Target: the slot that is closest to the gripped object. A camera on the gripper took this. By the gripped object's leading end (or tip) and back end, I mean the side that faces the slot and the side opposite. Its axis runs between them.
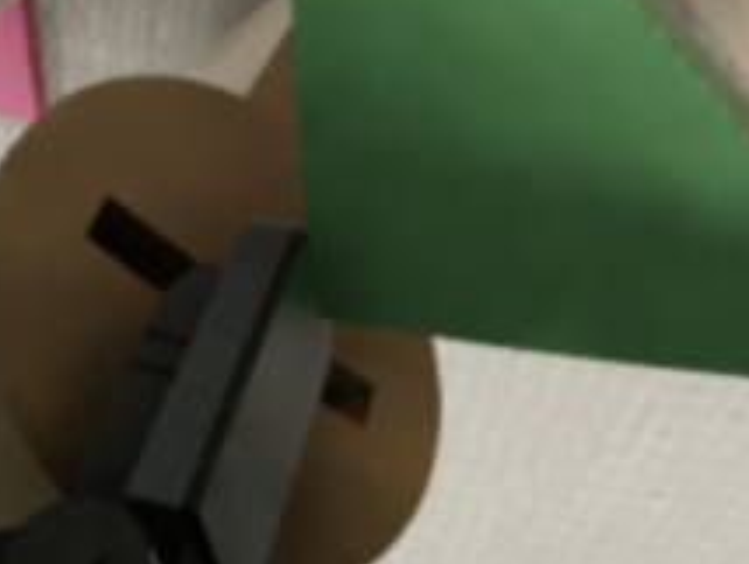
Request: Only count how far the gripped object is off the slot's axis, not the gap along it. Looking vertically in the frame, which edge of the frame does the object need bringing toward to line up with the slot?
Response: The top edge

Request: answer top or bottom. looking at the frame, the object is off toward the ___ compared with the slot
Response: bottom

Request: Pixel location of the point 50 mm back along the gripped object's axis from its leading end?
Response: (695, 72)

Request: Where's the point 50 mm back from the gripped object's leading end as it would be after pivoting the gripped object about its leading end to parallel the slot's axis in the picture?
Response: (685, 77)

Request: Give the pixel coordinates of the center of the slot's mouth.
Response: (238, 318)

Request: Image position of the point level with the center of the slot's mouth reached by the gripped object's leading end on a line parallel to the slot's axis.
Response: (237, 349)

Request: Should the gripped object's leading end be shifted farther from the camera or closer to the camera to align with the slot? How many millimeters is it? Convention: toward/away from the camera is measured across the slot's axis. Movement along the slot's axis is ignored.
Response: Farther, 2.6 mm

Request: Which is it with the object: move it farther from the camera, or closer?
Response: Move it farther from the camera, 2.6 mm.

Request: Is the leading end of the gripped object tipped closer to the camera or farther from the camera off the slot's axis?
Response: Closer

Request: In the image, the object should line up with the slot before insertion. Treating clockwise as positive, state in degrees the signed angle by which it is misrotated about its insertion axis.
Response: +4°

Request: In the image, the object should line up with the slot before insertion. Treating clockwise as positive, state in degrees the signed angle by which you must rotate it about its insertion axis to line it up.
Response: -4°

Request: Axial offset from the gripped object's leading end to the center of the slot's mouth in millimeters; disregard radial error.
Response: 17.2 mm

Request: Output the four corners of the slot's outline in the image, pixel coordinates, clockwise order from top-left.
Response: (107, 193), (375, 386), (364, 429), (85, 236)

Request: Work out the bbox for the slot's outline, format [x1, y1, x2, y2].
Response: [85, 193, 375, 429]
